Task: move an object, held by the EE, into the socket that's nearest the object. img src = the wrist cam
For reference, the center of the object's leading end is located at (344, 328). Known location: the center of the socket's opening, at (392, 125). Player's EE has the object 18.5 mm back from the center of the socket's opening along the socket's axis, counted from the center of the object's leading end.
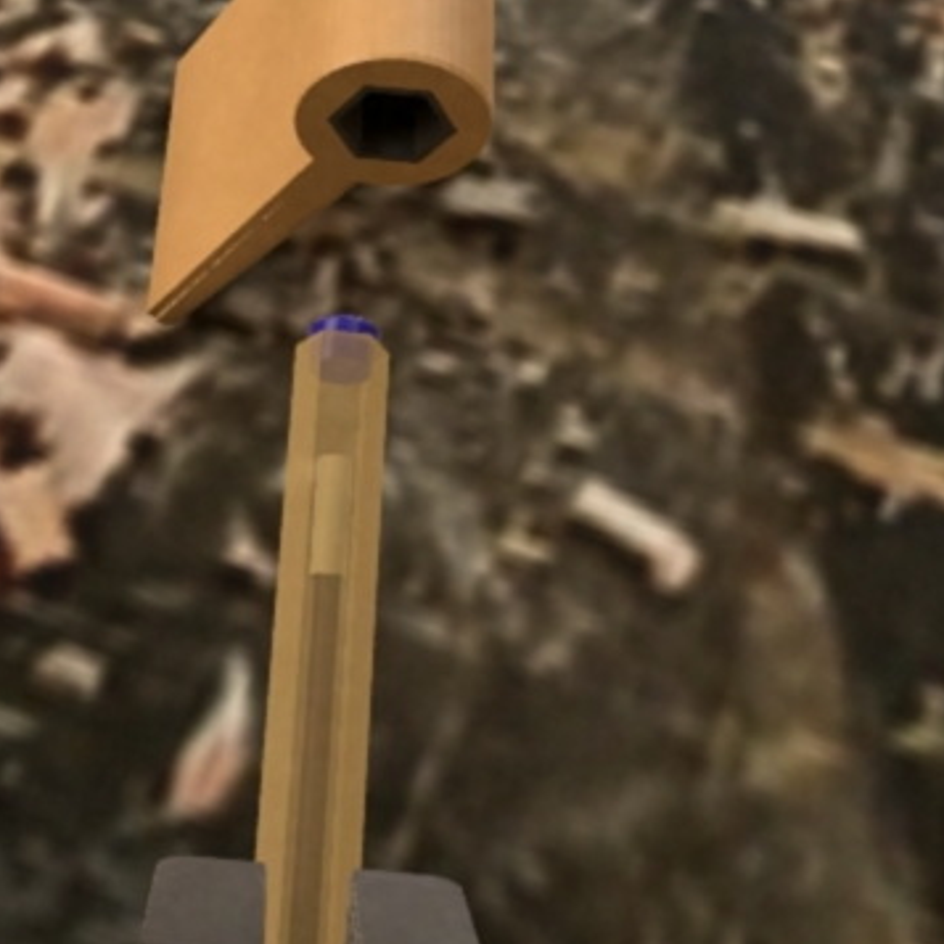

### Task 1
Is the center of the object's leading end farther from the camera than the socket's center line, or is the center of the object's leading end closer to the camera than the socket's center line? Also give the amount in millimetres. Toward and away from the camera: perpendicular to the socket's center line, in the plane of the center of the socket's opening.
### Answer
Farther, 4.3 mm
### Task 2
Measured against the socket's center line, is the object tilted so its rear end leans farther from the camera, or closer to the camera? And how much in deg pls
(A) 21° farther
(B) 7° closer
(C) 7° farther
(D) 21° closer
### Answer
C
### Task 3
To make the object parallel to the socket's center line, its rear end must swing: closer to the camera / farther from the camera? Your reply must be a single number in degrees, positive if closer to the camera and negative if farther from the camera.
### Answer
+7
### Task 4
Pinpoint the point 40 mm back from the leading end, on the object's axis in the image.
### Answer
(311, 807)
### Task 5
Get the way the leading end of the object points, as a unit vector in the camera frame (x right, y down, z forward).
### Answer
[0.09, -0.91, 0.41]
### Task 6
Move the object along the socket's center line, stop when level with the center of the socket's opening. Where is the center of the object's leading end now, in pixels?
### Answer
(353, 155)
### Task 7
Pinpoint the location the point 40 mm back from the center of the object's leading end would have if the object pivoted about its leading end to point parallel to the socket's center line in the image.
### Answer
(319, 792)
